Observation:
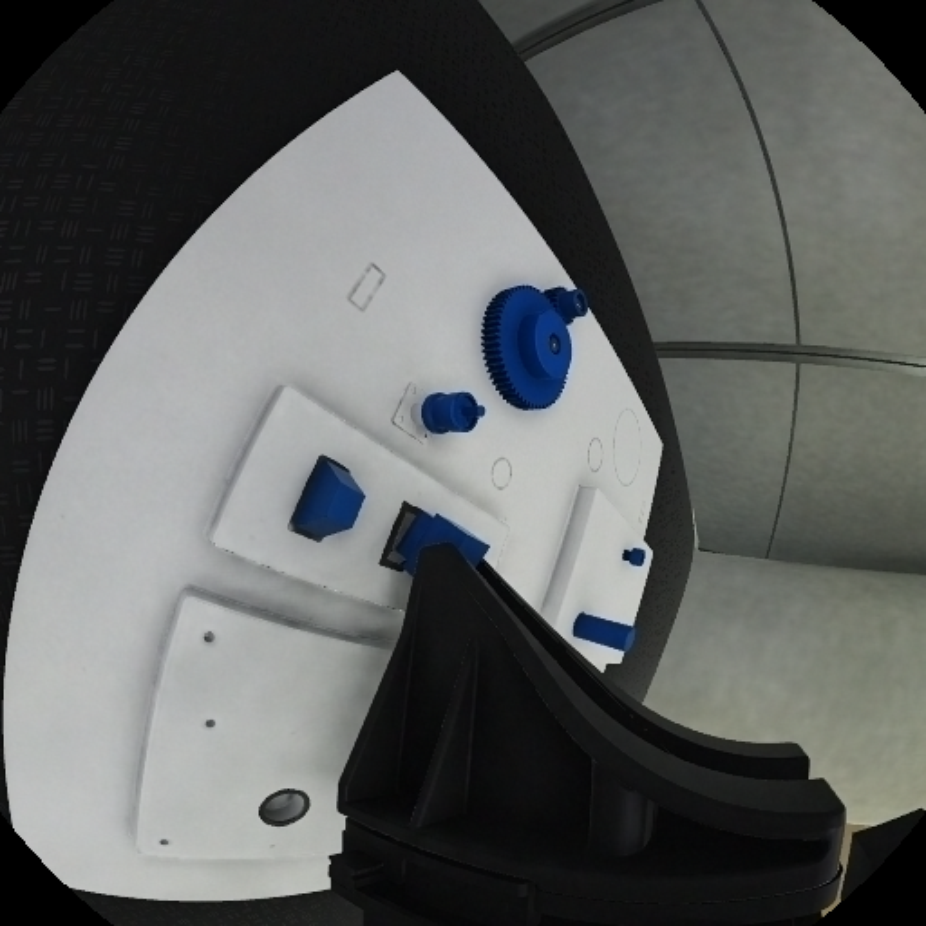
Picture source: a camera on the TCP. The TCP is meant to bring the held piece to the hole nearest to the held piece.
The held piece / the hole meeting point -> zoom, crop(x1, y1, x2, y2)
crop(330, 420, 520, 610)
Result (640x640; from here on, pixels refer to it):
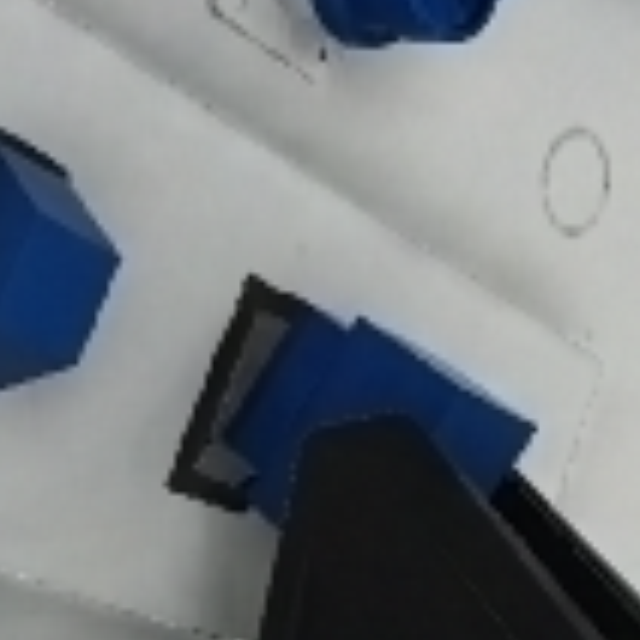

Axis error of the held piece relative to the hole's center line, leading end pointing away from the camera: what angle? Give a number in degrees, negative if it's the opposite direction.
0

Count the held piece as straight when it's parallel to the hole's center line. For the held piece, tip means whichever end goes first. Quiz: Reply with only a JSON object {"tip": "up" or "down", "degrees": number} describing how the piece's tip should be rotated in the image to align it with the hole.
{"tip": "down", "degrees": 16}

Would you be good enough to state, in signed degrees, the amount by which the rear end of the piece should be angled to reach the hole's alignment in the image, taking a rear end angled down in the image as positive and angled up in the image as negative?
-16°

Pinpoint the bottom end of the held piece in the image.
(288, 381)

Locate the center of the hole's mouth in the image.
(260, 403)

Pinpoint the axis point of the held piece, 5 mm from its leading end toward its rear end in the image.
(314, 402)

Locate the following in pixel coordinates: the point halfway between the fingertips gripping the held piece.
(406, 442)

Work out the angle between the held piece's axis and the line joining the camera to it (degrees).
43 deg

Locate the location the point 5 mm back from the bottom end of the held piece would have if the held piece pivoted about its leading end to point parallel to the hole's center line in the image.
(318, 390)

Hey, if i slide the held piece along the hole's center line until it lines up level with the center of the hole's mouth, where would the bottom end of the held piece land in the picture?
(272, 376)
